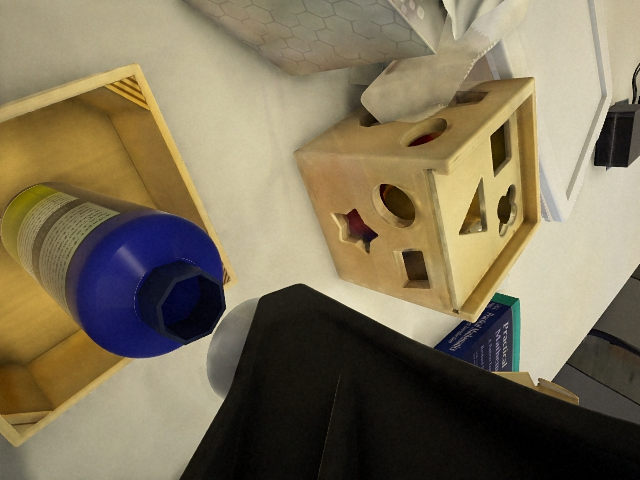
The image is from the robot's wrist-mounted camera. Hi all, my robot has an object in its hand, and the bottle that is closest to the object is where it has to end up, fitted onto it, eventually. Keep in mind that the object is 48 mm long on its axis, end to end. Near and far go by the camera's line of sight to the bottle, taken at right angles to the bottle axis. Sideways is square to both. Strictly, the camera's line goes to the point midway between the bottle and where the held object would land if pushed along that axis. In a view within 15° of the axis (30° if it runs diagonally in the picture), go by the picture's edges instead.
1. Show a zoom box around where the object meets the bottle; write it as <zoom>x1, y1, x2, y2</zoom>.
<zoom>130, 260, 330, 460</zoom>
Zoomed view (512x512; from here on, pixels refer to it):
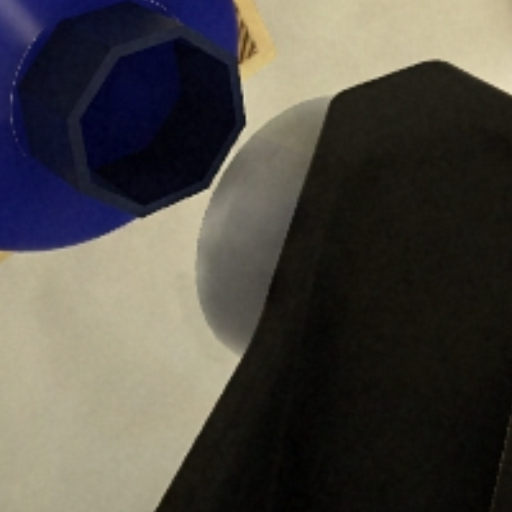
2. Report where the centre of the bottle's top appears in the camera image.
(162, 121)
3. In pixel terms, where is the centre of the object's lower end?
(312, 228)
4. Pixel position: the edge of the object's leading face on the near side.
(217, 173)
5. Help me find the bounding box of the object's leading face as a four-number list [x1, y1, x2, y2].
[193, 94, 412, 365]
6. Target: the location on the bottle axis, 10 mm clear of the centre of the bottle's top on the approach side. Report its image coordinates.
(206, 147)
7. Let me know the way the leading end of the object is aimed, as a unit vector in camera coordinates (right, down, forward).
[-0.72, -0.11, 0.68]
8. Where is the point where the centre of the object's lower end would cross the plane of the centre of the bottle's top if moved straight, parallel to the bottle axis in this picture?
(190, 155)
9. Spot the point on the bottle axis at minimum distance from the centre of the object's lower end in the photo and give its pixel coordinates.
(284, 192)
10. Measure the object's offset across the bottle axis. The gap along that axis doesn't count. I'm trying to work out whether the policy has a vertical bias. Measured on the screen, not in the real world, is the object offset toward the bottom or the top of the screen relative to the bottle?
Bottom
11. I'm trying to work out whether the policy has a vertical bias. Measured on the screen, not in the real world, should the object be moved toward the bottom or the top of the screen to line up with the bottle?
Top
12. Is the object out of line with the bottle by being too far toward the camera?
No
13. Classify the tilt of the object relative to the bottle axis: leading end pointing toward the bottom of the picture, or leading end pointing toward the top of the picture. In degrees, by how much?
4.1° down
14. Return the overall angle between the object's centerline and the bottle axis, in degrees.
4.2
